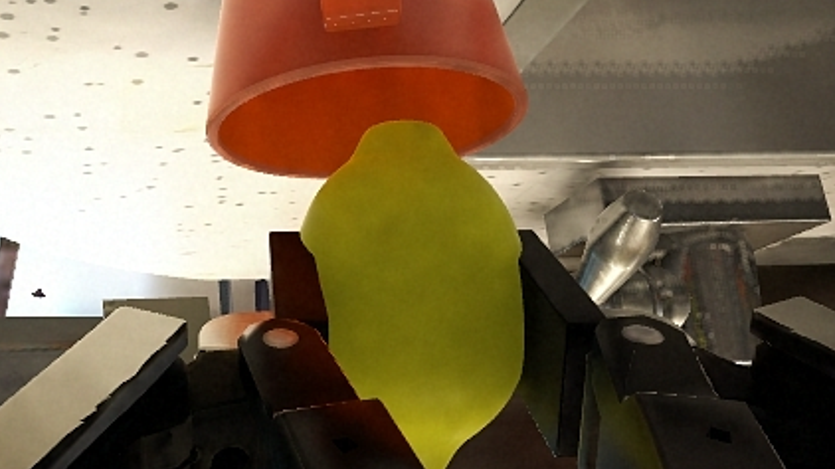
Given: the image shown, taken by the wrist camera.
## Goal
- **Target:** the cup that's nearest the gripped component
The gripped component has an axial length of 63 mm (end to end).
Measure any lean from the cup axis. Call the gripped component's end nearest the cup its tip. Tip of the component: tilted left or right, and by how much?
Right by 4°
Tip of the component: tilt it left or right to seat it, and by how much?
Left by 4°
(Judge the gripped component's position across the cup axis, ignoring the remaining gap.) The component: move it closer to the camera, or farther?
Farther
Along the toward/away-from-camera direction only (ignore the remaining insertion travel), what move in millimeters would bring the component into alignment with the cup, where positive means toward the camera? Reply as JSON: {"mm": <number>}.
{"mm": -2.6}
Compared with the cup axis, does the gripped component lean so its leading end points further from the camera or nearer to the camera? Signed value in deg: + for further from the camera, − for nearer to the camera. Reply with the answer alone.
-5
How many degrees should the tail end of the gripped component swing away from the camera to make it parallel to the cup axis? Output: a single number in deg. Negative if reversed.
-5
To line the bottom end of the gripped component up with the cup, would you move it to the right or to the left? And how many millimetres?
6.8 mm left
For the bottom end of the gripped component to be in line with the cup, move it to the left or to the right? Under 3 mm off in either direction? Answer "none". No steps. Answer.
left
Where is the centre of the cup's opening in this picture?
(364, 130)
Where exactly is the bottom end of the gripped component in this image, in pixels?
(402, 123)
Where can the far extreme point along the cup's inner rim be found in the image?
(372, 174)
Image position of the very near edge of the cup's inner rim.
(354, 71)
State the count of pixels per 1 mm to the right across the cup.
5.5
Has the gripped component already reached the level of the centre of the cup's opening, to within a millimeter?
yes
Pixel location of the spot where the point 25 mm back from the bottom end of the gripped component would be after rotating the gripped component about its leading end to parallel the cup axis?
(418, 260)
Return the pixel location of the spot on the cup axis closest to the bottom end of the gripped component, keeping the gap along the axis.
(364, 132)
